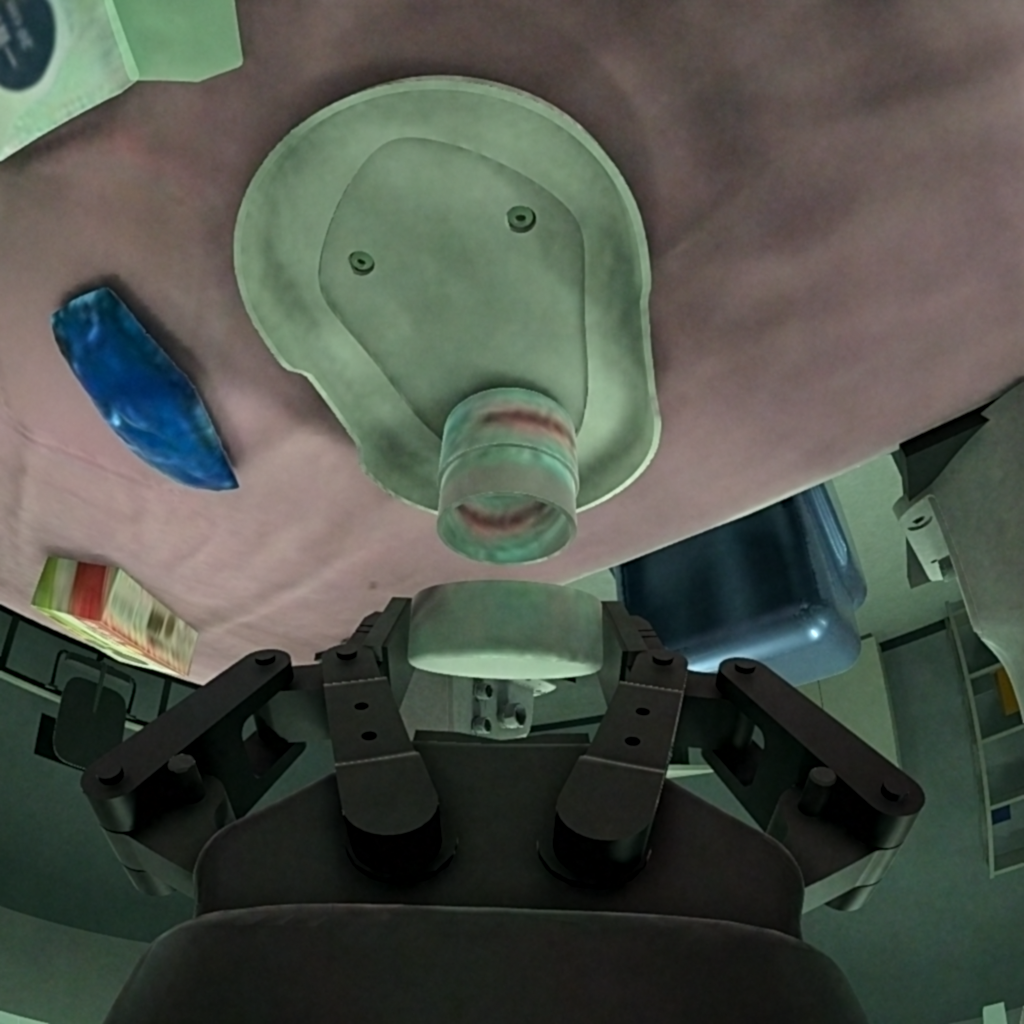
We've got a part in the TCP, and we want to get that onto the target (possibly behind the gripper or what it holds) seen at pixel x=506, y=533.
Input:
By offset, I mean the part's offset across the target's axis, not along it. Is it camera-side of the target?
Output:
Yes.
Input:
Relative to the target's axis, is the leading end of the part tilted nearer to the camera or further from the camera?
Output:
Nearer
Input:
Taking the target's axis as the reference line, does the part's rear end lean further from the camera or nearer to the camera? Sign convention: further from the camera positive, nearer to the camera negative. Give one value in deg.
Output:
9
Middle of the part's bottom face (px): [506, 605]
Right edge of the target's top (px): [577, 535]
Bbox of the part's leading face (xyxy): [412, 579, 601, 624]
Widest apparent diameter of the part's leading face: 189 px
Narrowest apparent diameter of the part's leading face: 45 px
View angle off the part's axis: 76°
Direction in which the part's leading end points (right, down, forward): [0.03, -0.91, 0.41]
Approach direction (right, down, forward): [0.02, -0.84, 0.55]
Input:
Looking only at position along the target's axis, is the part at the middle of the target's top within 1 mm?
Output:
No
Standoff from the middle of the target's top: 25.9 mm
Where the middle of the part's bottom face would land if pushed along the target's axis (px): [508, 530]
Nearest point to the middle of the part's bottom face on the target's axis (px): [504, 608]
